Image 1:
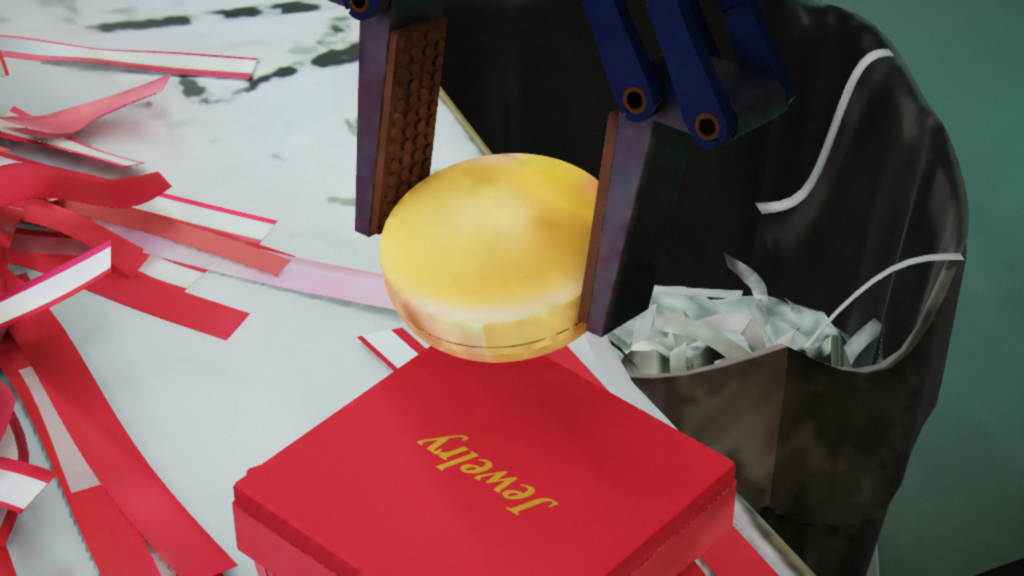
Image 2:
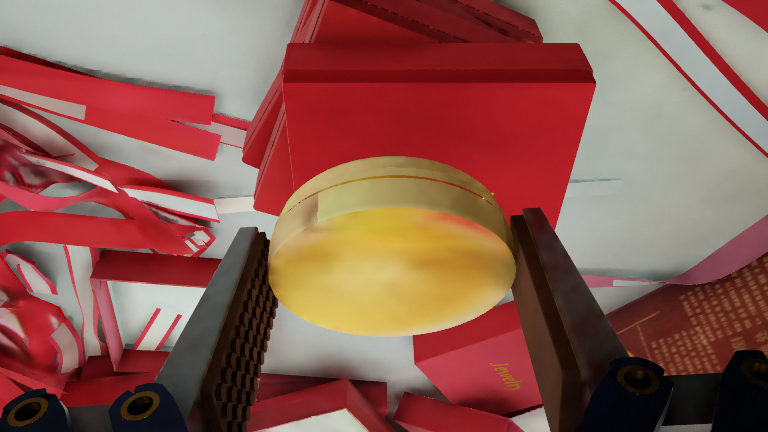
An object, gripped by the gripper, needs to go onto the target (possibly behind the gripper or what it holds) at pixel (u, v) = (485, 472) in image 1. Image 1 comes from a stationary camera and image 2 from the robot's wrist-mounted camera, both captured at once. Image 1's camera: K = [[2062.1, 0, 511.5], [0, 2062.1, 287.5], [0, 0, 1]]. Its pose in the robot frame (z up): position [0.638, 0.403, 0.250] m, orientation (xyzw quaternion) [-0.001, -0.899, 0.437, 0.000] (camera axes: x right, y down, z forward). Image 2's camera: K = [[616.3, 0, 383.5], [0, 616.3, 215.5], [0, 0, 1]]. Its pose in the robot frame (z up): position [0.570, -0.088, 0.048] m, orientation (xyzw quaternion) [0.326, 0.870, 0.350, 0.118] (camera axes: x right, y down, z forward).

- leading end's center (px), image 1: (507, 282)
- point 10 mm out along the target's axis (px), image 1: (485, 442)
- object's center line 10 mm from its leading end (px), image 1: (503, 253)
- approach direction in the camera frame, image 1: [0.00, 0.79, 0.62]
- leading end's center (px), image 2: (390, 227)
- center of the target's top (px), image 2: (430, 201)
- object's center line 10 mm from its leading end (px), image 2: (391, 259)
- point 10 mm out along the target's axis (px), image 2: (432, 222)
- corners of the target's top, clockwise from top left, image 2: (280, 82), (599, 82), (540, 288), (304, 290)
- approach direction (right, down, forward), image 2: [-0.02, -0.69, 0.73]
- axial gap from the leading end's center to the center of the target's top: 37.7 mm
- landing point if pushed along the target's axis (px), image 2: (386, 139)
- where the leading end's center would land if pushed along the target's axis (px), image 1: (507, 396)
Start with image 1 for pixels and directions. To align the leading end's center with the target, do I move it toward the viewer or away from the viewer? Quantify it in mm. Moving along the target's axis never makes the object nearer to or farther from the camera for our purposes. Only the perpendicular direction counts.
toward, 28.7 mm
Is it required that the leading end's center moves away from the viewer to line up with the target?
no
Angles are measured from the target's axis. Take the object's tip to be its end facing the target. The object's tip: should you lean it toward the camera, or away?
toward
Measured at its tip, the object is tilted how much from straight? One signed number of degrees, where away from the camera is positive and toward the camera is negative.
+7°
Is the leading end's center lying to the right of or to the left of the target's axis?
right
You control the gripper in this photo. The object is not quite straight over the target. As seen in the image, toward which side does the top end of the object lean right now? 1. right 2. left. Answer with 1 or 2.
2
